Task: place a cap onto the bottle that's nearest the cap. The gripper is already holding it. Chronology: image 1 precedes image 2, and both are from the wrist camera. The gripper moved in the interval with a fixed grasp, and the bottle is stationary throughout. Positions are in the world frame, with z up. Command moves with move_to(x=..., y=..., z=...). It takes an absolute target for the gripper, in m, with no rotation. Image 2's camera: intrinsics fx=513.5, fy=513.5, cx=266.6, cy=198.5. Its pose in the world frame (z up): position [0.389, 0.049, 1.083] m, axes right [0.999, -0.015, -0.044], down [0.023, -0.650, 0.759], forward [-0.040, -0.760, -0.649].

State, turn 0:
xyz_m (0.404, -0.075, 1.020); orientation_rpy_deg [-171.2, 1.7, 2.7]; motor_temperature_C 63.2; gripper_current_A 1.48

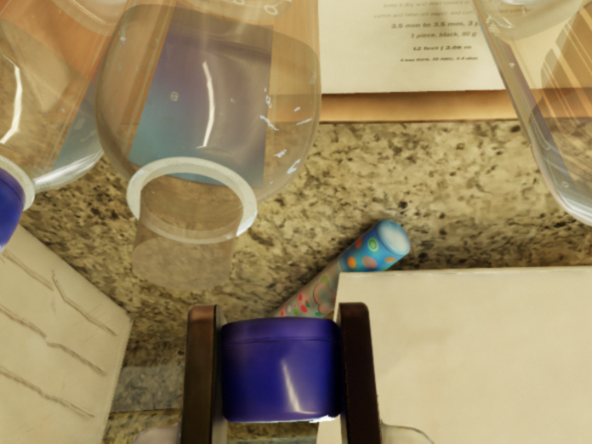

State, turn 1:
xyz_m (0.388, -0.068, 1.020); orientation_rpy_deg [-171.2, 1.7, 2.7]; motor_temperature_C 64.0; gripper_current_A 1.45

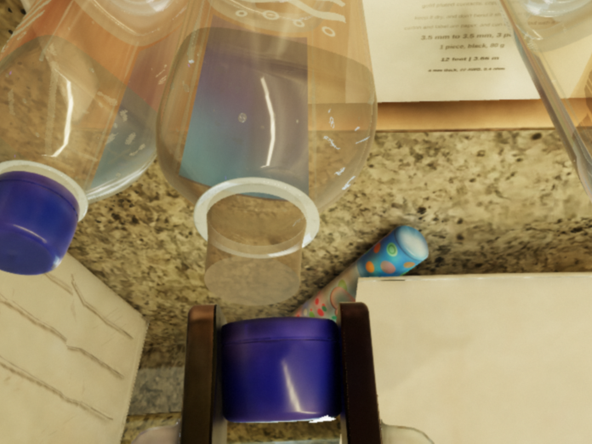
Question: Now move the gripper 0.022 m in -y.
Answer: move_to(x=0.388, y=-0.090, z=1.020)
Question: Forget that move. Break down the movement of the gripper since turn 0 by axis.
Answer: (-0.016, 0.007, 0.000)
